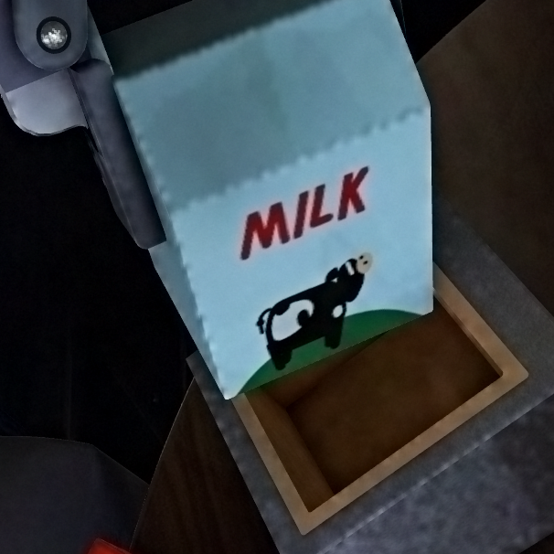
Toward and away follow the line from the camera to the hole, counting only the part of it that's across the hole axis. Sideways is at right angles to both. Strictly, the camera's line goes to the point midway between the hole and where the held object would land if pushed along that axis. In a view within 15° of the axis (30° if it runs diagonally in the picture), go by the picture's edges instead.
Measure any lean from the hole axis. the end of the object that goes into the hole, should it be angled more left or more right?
right

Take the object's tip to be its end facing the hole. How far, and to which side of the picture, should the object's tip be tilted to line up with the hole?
23° to the right

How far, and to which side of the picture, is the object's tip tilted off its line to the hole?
23° to the left

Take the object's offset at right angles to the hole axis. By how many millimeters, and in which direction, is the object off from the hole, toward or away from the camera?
8 mm away from the camera

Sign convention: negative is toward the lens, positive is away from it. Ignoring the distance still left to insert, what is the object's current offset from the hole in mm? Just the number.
8
